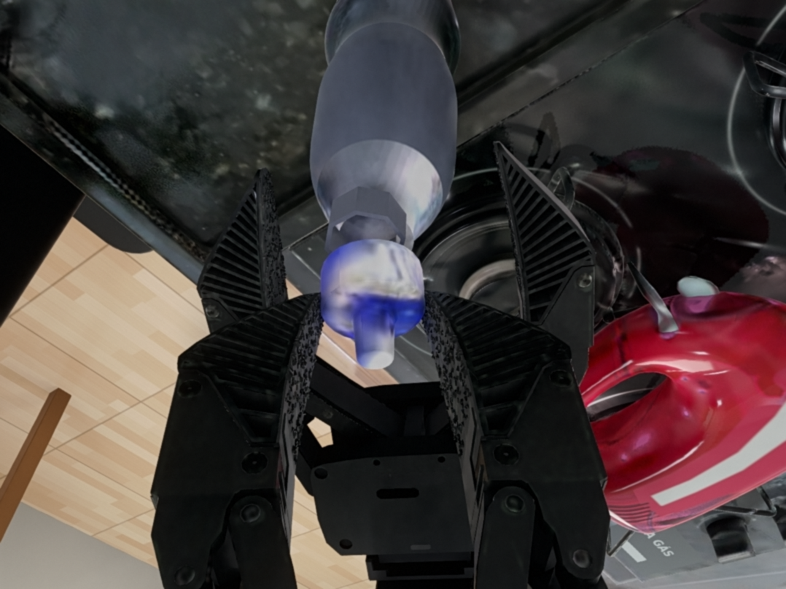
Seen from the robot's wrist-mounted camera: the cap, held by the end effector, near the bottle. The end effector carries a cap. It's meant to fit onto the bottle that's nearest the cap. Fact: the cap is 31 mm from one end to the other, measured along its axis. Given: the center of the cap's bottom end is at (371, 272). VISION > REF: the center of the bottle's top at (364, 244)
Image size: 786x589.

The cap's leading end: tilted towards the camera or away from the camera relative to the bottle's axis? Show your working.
Leading end at (371, 272)
30 mm back along its center line: (375, 357)
If it were straight, that would be at (364, 347)
The difference has a component of 10.0 px away from the camera
At about 2.52 px/mm, that's 10.0 / 2.52 = 4.0 mm
Its rear end leans asin(4.0 / 30) = 8° that way, so its leading end points towards the camera
Final answer: towards

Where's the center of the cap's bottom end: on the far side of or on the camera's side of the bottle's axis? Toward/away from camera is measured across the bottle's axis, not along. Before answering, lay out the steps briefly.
Leading end at (371, 272), bottle at (364, 244)
Gap along the axis ≈ 6.4 mm
Pushed straight on, it lands at (372, 258)
Its miss has a component of 13.8 px away from the camera
Scale that way ≈ 2.57 px/mm
Offset = 13.8 / 2.57 = 5.4 mm
Final answer: far side

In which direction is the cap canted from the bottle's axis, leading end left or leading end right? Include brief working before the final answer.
Leading end at (371, 272)
30 mm back along its center line: (375, 357)
If it were straight, that would be at (364, 347)
The difference has a component of 11.4 px right
At about 3.76 px/mm, that's 11.4 / 3.76 = 3.0 mm
Its rear end leans asin(3.0 / 30) = 6° that way, so its leading end points left
Final answer: left
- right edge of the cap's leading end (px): (421, 273)
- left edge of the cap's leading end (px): (320, 271)
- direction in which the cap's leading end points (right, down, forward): [-0.05, -0.78, 0.63]
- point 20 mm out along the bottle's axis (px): (359, 289)
